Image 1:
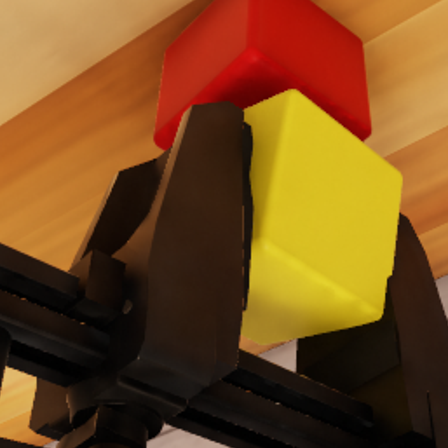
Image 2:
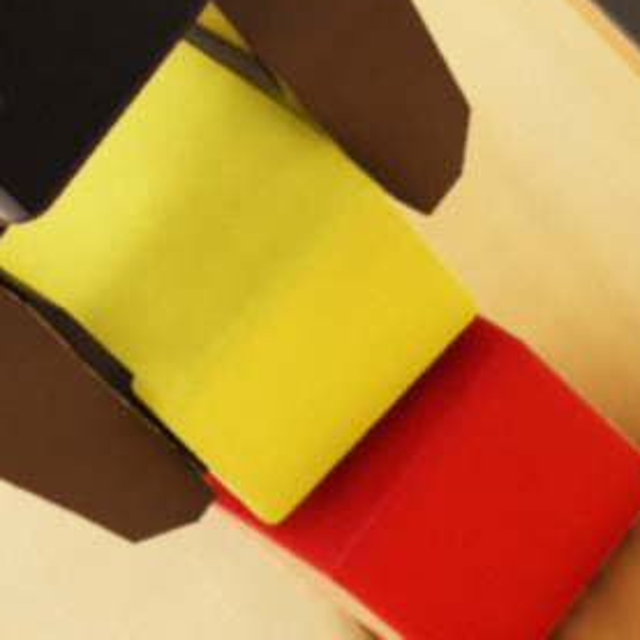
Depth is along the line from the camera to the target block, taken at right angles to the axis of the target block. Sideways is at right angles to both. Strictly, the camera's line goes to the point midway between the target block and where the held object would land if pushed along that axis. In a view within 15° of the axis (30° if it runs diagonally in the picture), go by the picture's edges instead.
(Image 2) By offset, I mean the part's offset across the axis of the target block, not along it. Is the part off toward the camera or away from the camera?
away from the camera

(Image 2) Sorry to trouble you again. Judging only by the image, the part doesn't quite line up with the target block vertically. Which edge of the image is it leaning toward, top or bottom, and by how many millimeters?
Top, 1.3 mm

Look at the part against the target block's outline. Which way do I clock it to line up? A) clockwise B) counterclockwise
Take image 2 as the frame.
B

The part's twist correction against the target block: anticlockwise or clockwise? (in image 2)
The twist correction is anticlockwise.

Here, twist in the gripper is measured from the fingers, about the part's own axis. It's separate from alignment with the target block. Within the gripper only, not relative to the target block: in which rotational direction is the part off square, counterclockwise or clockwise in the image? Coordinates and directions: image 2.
Clockwise

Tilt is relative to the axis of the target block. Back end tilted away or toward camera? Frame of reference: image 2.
toward
